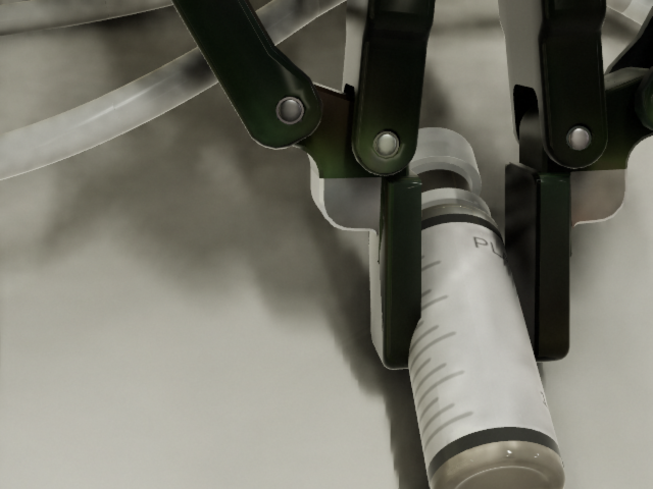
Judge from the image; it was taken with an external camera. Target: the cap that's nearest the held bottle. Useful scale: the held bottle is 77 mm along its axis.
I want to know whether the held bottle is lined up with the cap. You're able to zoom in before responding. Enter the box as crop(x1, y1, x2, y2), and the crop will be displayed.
crop(240, 90, 610, 460)
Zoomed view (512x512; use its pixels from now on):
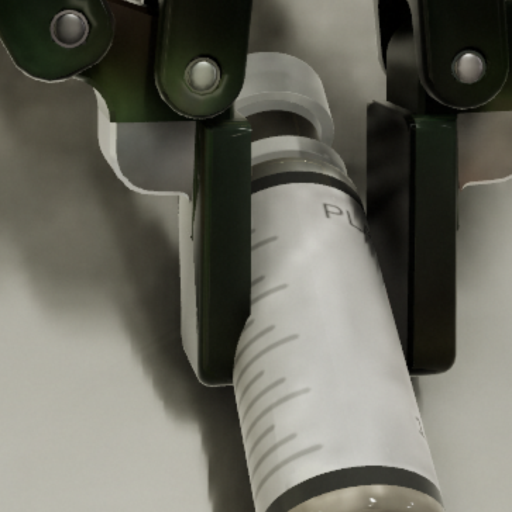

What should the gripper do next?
It's lined up and straight, so guide it straight in.

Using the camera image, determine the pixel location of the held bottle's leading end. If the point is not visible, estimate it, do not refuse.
(268, 146)

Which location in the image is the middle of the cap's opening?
(266, 141)

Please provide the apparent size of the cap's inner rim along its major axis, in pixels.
112

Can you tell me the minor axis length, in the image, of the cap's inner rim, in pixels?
78

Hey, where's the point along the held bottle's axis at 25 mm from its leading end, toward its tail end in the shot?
(293, 261)

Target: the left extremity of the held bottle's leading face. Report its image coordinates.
(217, 157)

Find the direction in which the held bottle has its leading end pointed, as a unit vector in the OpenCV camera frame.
[-0.09, -0.72, 0.69]

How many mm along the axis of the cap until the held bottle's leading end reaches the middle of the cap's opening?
1 mm

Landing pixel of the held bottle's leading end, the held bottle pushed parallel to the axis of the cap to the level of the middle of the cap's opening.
(267, 141)

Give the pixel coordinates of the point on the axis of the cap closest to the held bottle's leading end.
(267, 146)
